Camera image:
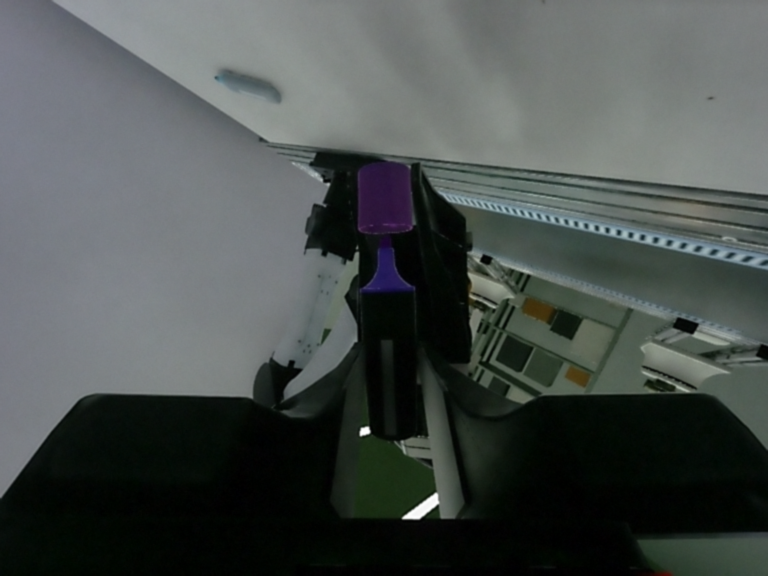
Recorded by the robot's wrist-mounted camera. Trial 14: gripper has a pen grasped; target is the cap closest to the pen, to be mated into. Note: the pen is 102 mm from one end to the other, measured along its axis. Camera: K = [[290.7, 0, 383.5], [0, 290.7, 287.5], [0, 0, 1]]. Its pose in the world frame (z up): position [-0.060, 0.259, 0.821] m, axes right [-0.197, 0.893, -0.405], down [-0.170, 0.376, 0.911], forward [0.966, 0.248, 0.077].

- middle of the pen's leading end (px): [385, 235]
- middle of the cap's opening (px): [385, 229]
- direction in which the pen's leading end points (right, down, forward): [-0.04, -1.00, -0.03]
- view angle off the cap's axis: 74 deg
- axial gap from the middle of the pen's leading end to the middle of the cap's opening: 0.33 cm
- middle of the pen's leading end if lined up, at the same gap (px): [385, 235]
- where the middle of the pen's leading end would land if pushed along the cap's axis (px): [385, 229]

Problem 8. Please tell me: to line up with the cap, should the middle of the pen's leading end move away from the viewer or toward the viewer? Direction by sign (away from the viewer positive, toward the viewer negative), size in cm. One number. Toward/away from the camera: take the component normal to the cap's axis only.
-0.03

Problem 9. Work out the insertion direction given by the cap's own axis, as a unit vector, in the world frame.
[0.24, -0.37, -0.90]

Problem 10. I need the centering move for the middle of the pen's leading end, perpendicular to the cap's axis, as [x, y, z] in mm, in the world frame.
[-0.3, -0.1, -0.1]

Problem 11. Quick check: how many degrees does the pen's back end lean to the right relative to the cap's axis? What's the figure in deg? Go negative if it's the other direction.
+1

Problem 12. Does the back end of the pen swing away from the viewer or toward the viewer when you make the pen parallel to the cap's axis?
toward

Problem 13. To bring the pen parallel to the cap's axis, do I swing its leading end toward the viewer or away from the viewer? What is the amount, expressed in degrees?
away, 6 deg
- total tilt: 6 deg
